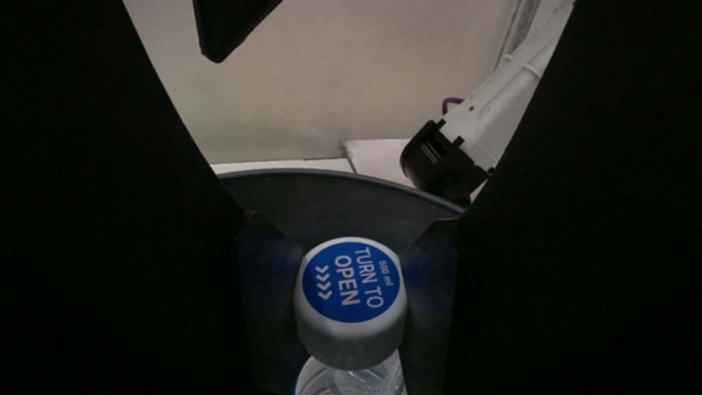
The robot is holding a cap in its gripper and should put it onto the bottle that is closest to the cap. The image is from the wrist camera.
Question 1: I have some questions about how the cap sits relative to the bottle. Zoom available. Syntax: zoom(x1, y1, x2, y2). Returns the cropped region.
zoom(210, 135, 470, 395)
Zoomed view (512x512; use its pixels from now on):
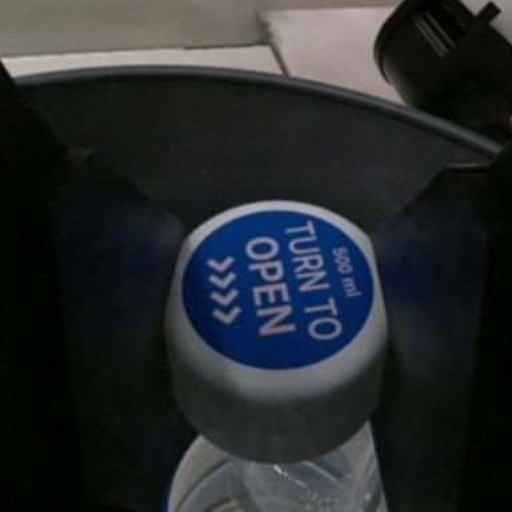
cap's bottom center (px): [277, 351]
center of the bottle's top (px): [319, 418]
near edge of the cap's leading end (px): [248, 461]
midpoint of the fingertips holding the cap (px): [278, 235]
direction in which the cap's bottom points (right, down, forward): [0.00, 0.78, 0.63]
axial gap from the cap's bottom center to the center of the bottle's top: 33.7 mm
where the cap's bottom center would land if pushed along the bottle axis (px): [260, 456]
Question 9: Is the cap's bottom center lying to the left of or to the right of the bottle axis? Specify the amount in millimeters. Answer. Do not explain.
8.9 mm left
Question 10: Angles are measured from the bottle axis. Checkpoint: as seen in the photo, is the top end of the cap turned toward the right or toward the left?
left
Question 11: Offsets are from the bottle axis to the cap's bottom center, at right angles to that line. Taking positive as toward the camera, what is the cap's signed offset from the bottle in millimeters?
+9.6 mm
